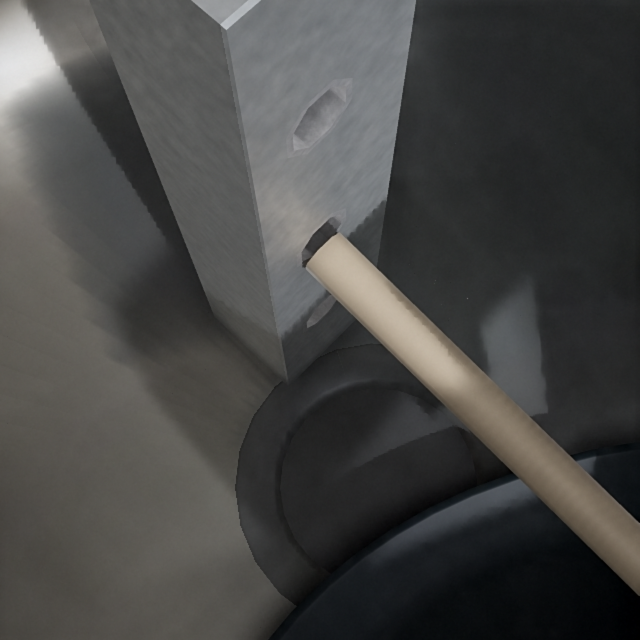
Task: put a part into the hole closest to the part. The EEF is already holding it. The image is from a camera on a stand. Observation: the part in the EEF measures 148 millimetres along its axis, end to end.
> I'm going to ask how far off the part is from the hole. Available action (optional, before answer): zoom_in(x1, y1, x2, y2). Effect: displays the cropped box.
zoom_in(270, 160, 470, 360)
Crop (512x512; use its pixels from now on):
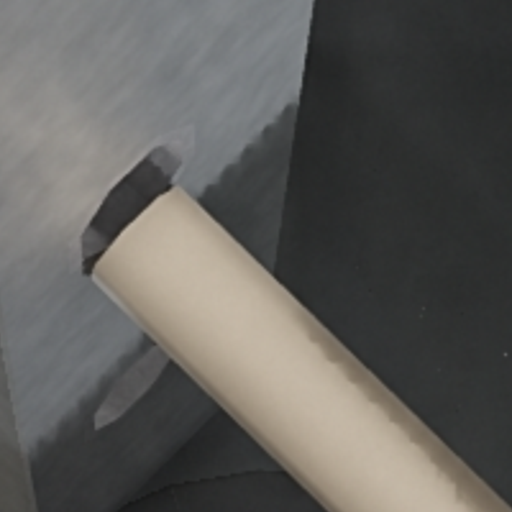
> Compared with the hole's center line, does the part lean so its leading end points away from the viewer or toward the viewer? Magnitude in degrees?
8° toward
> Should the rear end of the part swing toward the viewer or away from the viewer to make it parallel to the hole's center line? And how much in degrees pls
8° toward
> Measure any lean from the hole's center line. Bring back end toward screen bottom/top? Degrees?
Toward screen top, 3°
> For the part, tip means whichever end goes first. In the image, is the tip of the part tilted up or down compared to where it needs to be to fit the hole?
up
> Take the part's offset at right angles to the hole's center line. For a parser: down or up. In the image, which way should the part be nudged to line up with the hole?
up
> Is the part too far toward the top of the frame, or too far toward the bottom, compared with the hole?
Too far toward the bottom
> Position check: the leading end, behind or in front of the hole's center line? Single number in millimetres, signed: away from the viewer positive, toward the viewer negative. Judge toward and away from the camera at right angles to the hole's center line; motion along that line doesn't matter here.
+1.0
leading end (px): (134, 232)
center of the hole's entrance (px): (132, 198)
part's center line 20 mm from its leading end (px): (302, 395)
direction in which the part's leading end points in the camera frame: [-0.71, -0.70, 0.08]
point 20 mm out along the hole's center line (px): (305, 352)
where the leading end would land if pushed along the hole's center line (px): (119, 218)
